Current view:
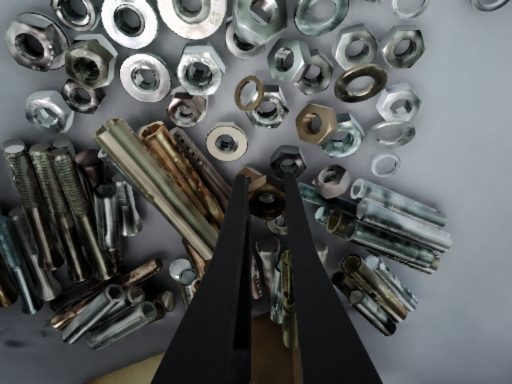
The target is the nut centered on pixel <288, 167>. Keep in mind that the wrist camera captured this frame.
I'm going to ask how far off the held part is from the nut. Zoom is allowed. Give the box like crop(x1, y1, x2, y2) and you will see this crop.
crop(210, 130, 320, 240)
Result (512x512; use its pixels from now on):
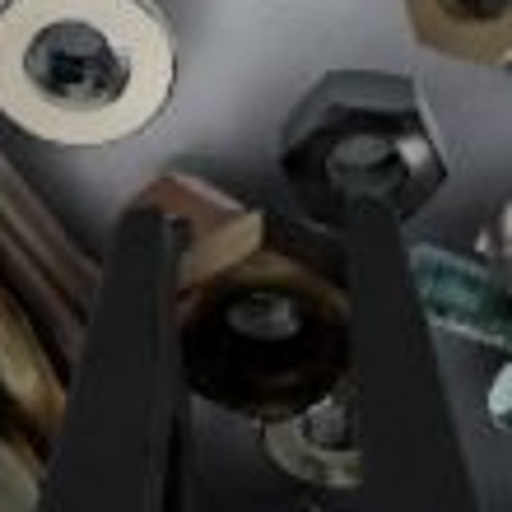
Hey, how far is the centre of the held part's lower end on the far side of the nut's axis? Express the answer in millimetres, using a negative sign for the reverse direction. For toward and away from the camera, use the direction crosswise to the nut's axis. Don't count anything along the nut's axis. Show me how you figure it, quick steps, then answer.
Leading end at [267, 294], nut at [364, 172]
Gap along the axis ≈ 8.7 mm
Pushed straight on, it lands at [267, 230]
Its miss has a component of 53.3 px away from the camera
Scale that way ≈ 9.34 px/mm
Offset = 53.3 / 9.34 = 5.7 mm
=> 5.7
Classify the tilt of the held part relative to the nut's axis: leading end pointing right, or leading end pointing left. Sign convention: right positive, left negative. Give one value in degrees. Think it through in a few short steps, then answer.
Leading end at [267, 294]
10 mm back along its center line: [266, 362]
If it were straight, that would be at [268, 377]
The difference has a component of 0.5 px left
At about 12.8 px/mm, that's 0.5 / 12.8 = 0.0 mm
Its rear end leans asin(0.0 / 10) = 0° that way
=> 0
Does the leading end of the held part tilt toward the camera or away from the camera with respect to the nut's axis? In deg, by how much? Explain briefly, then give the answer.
Leading end at [267, 294]
10 mm back along its center line: [266, 362]
If it were straight, that would be at [268, 377]
The difference has a component of 14.2 px toward the camera
At about 9.43 px/mm, that's 14.2 / 9.43 = 1.5 mm
Its rear end leans asin(1.5 / 10) = 9° that way, so its leading end points away from the camera
=> 9 deg away
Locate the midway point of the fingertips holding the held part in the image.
[260, 224]
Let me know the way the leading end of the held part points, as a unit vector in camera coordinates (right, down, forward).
[0.03, -0.52, 0.85]
